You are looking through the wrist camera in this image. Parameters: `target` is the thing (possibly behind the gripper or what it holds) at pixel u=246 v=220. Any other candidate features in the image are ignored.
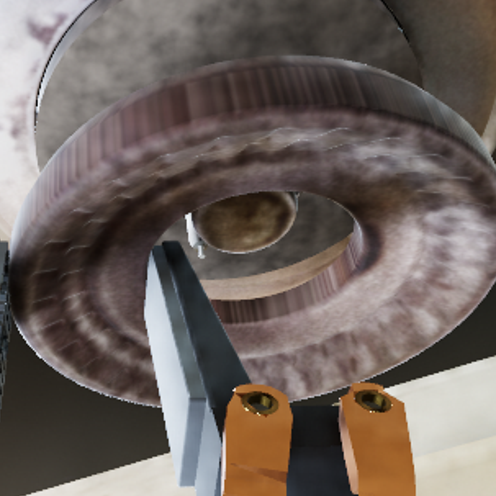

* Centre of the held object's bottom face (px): (250,240)
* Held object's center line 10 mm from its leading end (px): (256,271)
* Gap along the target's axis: 0.52 cm
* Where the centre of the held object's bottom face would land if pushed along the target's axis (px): (247,226)
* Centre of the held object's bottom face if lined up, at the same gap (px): (249,234)
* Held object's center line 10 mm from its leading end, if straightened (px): (256,268)
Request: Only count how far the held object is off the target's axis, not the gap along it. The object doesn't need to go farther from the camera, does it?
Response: No, it doesn't.
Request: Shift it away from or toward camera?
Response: Toward
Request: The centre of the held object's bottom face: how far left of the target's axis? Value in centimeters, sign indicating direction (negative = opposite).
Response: -0.01
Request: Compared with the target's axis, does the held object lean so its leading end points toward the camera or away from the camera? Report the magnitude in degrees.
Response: 5° toward
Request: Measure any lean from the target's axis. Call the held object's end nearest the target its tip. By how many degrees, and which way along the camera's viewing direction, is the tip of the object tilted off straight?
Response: 5° toward the camera
